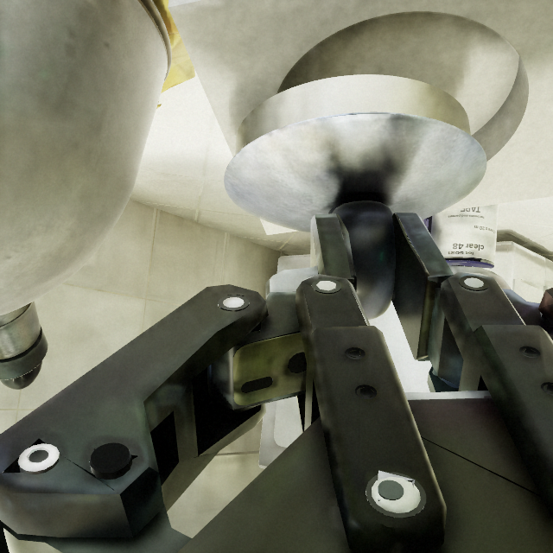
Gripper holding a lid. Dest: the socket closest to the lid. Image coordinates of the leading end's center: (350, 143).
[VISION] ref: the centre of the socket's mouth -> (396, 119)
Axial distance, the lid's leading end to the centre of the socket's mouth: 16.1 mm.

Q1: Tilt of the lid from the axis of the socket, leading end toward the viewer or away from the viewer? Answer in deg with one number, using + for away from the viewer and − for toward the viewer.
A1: -13.1

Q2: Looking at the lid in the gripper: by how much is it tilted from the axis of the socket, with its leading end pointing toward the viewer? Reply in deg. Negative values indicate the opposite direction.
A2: 13.1

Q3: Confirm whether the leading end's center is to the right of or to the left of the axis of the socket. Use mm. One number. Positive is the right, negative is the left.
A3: -14.6

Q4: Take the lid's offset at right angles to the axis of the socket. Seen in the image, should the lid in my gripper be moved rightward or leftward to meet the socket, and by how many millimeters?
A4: Rightward, 14.6 mm

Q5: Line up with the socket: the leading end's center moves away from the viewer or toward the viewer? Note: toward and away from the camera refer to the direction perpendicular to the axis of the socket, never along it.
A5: away

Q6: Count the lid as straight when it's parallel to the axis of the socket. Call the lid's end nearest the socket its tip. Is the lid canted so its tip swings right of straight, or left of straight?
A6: Right

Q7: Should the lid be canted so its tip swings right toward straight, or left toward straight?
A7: Left
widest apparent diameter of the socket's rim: 260 px
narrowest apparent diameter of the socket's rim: 180 px
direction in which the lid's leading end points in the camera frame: [-0.02, -0.95, 0.30]
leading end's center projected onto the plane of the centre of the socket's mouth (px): (347, 103)
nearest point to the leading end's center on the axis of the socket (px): (402, 158)
